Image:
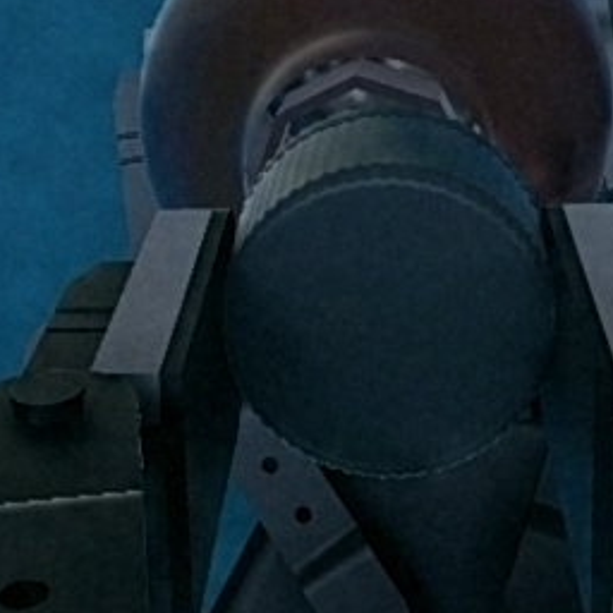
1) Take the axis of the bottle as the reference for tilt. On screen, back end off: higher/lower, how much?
Lower, 7.1°
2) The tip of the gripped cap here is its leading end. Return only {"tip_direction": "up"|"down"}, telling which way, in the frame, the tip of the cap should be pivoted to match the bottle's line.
{"tip_direction": "down"}
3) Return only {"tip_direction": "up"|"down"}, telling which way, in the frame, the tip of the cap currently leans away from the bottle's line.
{"tip_direction": "up"}
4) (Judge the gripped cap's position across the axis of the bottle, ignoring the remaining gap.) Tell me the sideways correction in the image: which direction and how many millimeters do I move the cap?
Left, 2.6 mm
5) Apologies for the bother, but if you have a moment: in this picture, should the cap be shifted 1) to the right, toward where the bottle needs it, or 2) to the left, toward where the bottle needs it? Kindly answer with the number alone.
2
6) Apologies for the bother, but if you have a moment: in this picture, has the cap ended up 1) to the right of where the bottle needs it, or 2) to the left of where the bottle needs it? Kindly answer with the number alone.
1
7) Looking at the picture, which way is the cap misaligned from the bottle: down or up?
Down
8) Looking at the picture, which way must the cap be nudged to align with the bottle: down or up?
Up
